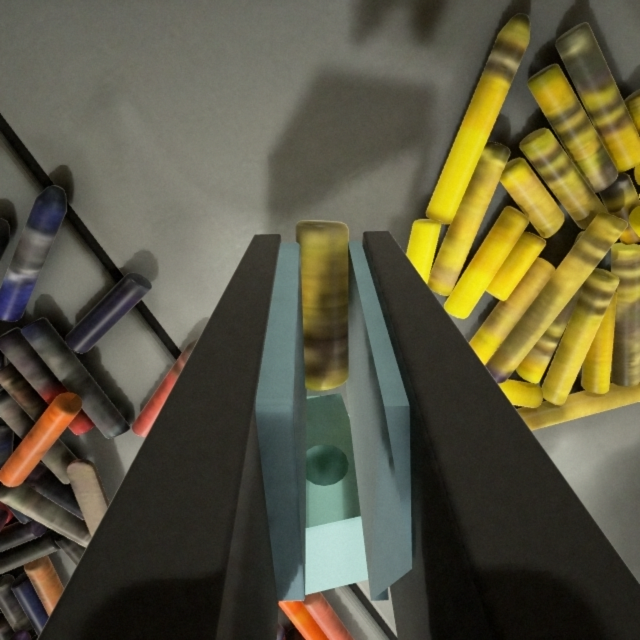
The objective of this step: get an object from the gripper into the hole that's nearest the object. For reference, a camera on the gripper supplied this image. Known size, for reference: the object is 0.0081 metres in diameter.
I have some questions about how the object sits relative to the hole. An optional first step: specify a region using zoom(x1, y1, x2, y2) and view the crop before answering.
zoom(200, 220, 590, 610)
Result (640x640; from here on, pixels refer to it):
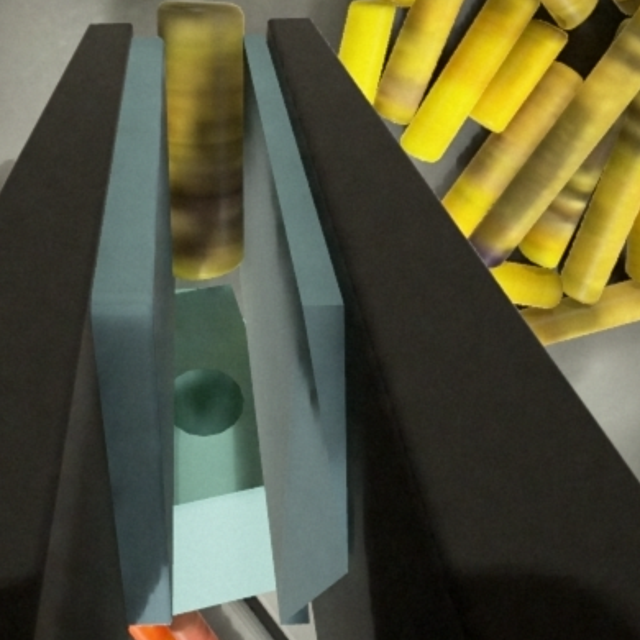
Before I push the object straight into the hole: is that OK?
Not yet. Tilt the object's rear end 21° toward the camera, pivoting on its leading end. Then guide it straight in.
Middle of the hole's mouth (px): (204, 400)
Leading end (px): (205, 272)
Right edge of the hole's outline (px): (244, 400)
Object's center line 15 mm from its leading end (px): (203, 130)
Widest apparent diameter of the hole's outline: 80 px
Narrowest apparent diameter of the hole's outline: 68 px
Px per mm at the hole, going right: 8.2
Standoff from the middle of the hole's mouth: 22.6 mm
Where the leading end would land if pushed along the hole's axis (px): (205, 402)
